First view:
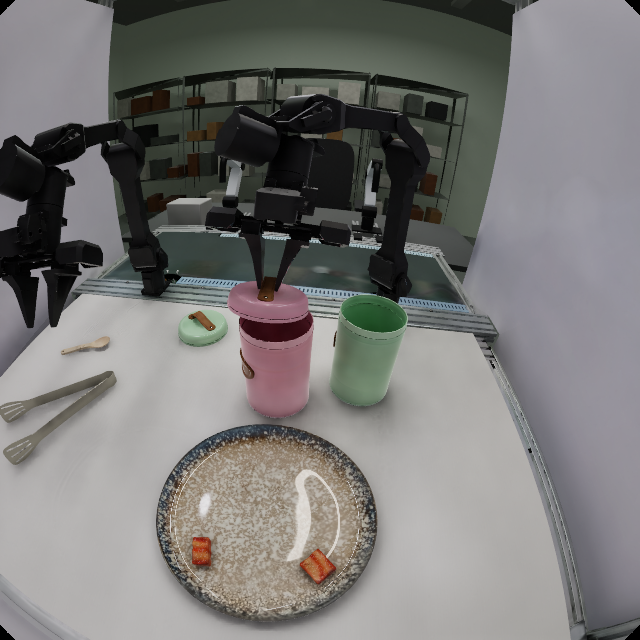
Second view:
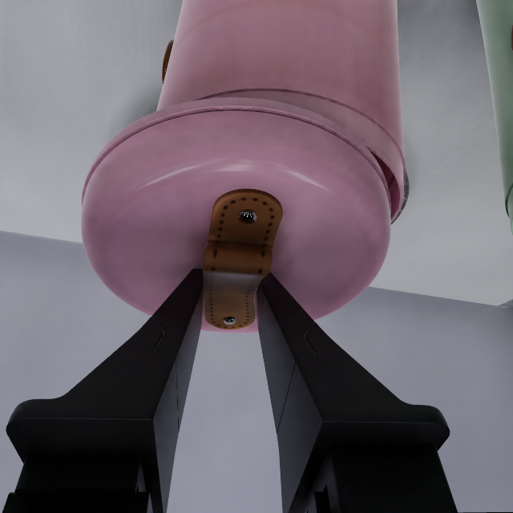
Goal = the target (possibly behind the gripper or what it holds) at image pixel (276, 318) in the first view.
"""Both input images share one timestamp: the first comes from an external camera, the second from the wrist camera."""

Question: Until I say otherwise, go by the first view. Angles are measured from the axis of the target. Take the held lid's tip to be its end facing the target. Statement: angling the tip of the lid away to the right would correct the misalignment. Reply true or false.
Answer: true

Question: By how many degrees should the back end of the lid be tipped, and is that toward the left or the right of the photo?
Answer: 6.6°, toward the left.

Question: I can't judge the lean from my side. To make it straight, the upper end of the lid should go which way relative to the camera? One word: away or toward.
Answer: toward

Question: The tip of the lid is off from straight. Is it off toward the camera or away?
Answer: toward

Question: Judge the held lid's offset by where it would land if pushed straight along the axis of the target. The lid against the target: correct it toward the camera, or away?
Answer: toward the camera

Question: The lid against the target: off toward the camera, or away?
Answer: away

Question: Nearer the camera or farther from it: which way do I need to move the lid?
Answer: Nearer the camera.

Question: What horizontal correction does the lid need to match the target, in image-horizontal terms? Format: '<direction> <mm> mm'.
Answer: right 11.4 mm
